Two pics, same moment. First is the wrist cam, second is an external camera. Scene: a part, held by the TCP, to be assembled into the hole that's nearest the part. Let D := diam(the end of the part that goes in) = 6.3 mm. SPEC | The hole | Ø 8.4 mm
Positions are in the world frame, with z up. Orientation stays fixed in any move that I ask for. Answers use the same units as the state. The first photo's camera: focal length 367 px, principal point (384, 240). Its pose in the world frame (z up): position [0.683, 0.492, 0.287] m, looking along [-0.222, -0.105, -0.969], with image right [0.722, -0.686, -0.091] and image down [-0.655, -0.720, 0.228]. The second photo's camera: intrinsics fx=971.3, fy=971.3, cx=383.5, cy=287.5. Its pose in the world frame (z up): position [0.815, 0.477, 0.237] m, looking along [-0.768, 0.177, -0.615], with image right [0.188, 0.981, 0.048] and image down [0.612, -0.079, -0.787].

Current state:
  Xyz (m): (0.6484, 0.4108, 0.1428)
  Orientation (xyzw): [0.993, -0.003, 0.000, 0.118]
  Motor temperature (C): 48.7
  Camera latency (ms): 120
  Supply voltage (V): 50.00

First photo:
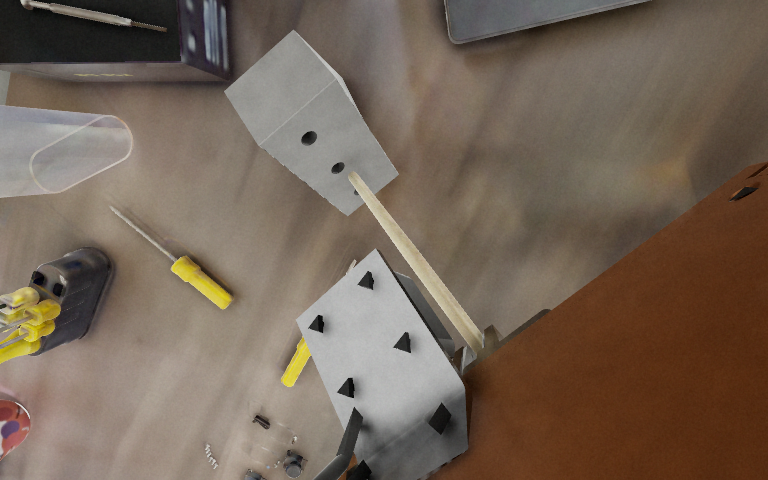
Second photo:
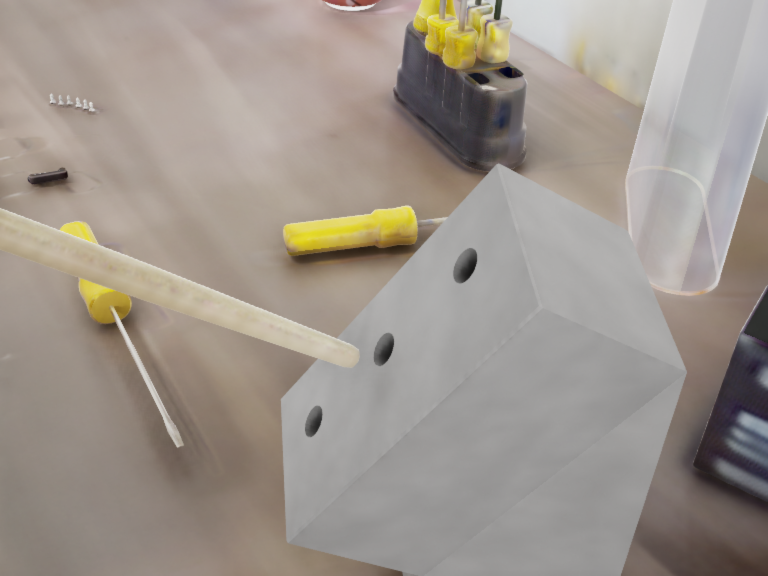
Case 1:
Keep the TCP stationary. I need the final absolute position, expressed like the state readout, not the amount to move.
(0.6484, 0.4108, 0.1428)
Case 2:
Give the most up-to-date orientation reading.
[0.993, -0.003, 0.000, 0.118]
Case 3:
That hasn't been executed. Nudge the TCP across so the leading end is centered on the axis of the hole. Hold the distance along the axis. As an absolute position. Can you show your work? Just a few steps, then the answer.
Now at (0.6484, 0.4108, 0.1428)
Move by (-0.0032, 0.0016, 0.0026)
x: 0.6484 - 0.0032 = 0.6452
y: 0.4108 + 0.0016 = 0.4124
z: 0.1428 + 0.0026 = 0.1454
So: (0.6452, 0.4124, 0.1454)
